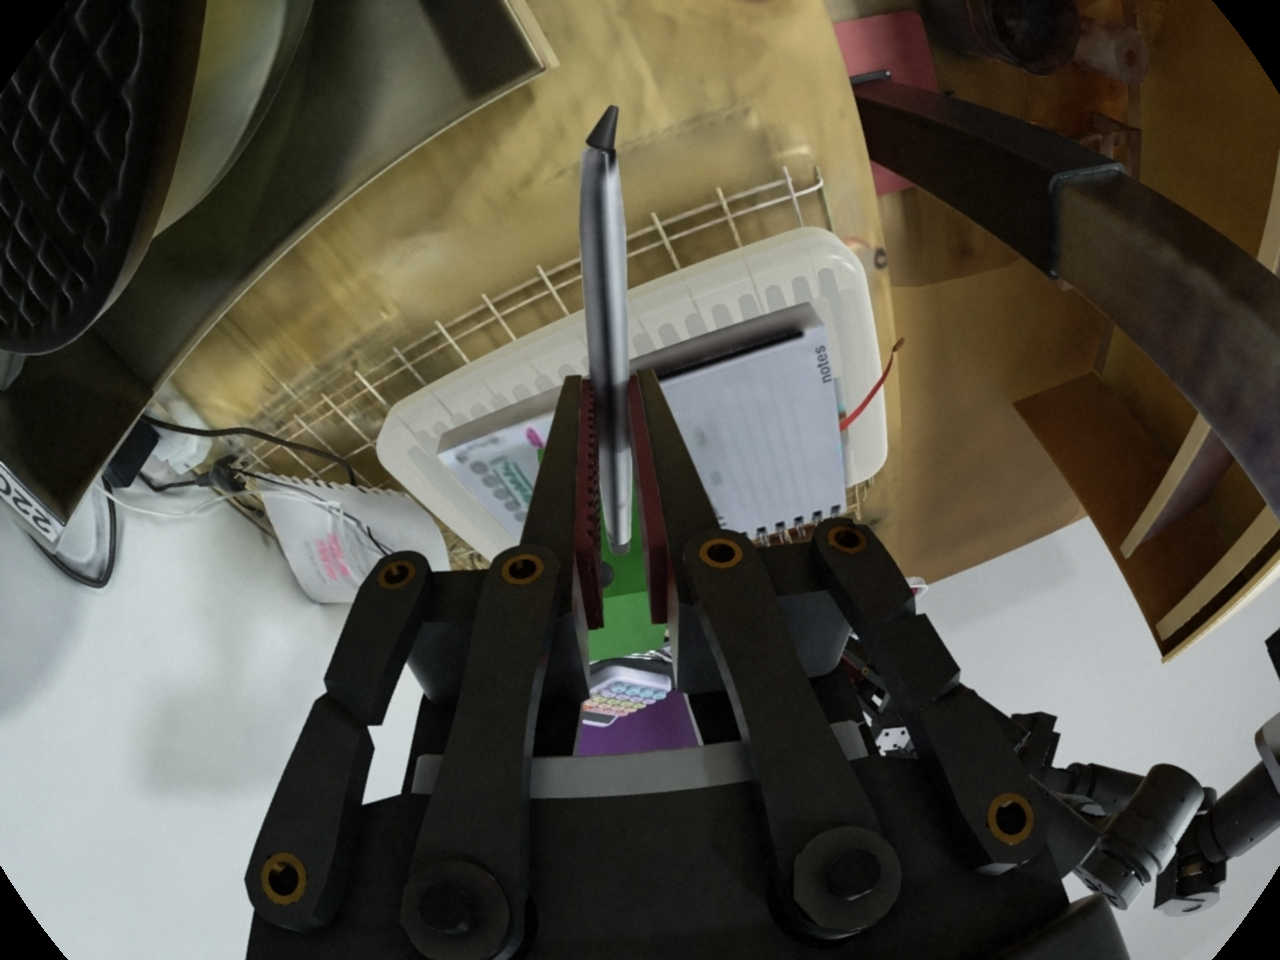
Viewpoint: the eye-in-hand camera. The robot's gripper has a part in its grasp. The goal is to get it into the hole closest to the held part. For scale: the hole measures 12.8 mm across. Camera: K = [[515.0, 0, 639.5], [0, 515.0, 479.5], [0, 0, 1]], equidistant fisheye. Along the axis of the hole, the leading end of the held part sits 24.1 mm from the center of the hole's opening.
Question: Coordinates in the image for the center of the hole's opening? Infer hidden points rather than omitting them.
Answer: [596, 574]
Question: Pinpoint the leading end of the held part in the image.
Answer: [619, 548]
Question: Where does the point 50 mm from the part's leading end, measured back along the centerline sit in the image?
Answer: [613, 445]
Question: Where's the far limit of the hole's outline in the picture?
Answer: [596, 561]
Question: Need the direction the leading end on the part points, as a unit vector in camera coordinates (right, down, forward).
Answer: [0.01, 0.71, 0.71]
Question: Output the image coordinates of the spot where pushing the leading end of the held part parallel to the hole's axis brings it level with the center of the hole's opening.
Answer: [618, 582]
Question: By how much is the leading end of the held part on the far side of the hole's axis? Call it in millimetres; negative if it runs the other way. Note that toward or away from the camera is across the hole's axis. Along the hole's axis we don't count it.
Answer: -4
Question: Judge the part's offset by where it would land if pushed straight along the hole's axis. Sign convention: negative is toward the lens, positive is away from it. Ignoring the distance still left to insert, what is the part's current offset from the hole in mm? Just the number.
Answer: -4
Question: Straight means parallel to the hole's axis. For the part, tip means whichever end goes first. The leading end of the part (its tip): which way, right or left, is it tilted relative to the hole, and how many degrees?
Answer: Right, 4°
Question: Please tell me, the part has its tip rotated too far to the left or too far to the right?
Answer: Too far to the right.
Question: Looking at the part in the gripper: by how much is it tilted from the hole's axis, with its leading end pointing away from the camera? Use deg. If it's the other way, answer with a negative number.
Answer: -2
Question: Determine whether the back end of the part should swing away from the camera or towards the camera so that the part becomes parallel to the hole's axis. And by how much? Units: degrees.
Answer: Towards, 2°
